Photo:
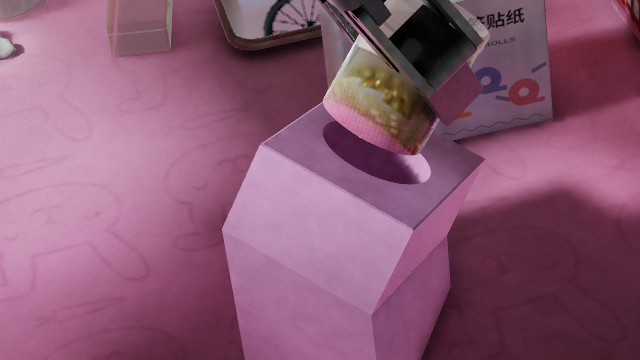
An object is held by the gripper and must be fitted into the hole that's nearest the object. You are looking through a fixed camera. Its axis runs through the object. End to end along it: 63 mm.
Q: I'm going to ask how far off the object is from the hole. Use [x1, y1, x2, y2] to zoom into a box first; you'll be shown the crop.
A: [270, 0, 500, 230]
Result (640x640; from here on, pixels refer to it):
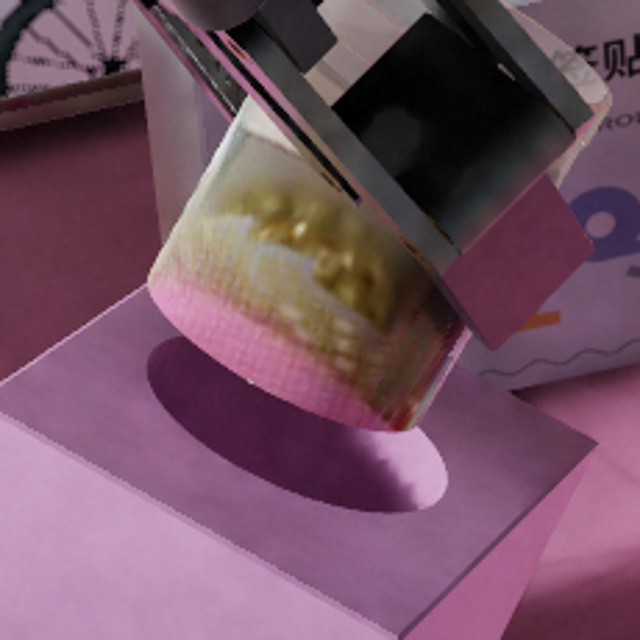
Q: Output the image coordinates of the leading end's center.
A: [282, 351]
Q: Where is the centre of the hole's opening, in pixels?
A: [297, 422]
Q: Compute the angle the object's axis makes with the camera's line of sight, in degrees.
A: 74°
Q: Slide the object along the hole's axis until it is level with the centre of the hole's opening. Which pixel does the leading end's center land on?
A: [264, 390]
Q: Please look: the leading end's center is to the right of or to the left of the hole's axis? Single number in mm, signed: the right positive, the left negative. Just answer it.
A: -7.1
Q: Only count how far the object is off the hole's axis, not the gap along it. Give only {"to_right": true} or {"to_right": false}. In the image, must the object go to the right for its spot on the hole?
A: {"to_right": true}
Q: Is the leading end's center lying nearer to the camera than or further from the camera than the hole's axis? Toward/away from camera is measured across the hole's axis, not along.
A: Further
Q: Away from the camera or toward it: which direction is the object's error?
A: Away from the camera.
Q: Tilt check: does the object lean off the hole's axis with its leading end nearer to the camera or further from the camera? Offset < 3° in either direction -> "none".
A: Nearer
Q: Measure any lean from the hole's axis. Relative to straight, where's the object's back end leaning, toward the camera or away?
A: It's leaning away from the camera.
